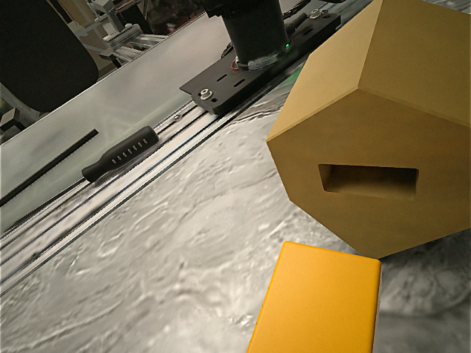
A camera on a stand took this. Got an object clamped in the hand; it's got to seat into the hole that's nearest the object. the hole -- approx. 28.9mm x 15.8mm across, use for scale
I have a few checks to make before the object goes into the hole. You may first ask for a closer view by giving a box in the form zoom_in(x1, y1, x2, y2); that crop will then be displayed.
zoom_in(201, 83, 471, 353)
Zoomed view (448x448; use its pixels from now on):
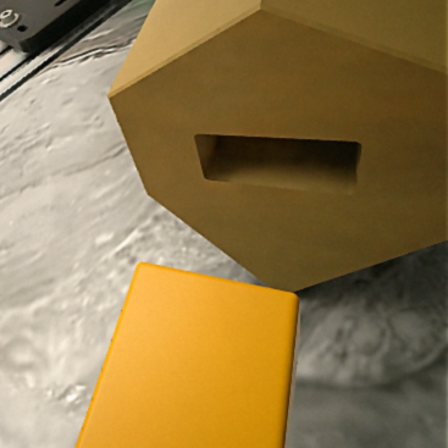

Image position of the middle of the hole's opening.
(271, 163)

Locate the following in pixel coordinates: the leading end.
(216, 292)

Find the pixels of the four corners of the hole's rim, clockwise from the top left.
(193, 133), (362, 141), (355, 195), (204, 179)

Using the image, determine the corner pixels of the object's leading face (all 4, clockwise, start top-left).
(137, 258), (300, 291), (300, 328), (154, 292)

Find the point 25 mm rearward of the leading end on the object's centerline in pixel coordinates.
(184, 438)

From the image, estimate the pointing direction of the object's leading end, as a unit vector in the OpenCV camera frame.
[0.40, -0.75, 0.53]

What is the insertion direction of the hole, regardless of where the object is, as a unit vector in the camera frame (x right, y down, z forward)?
[0.41, -0.75, 0.51]

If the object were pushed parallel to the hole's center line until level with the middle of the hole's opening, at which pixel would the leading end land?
(242, 180)

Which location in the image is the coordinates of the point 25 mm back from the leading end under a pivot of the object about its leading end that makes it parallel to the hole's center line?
(181, 437)

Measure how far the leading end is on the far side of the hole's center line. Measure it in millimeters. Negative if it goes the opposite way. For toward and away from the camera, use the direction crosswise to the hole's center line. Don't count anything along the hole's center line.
7

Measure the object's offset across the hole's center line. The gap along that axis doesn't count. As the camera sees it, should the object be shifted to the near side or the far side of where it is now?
the near side

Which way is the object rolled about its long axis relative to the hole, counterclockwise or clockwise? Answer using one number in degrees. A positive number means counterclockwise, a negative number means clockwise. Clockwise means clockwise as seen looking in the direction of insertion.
0

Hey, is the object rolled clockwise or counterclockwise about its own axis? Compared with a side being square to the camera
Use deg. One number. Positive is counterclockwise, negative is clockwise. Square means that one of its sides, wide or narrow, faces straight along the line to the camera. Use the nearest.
12
